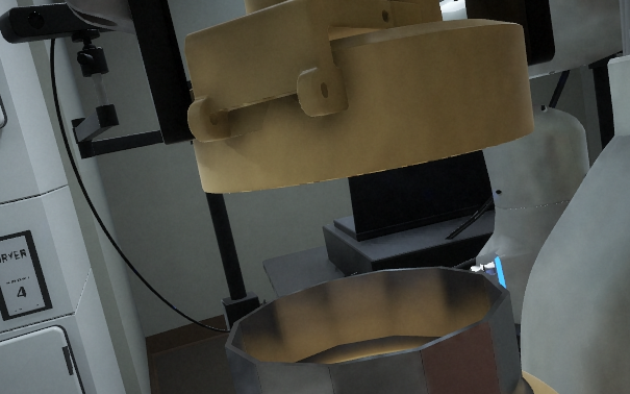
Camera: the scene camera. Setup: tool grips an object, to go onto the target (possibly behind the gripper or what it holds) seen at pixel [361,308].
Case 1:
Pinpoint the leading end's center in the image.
(362, 159)
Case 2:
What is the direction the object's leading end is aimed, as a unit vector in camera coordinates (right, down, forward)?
[0.19, 0.96, 0.19]
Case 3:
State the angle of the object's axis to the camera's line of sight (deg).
86.0
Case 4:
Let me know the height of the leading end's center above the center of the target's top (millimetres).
32.4
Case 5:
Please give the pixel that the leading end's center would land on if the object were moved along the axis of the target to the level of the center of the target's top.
(390, 302)
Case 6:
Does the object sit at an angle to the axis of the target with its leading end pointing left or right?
left
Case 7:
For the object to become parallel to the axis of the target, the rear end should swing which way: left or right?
left
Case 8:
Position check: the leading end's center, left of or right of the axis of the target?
right
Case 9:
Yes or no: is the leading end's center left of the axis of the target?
no
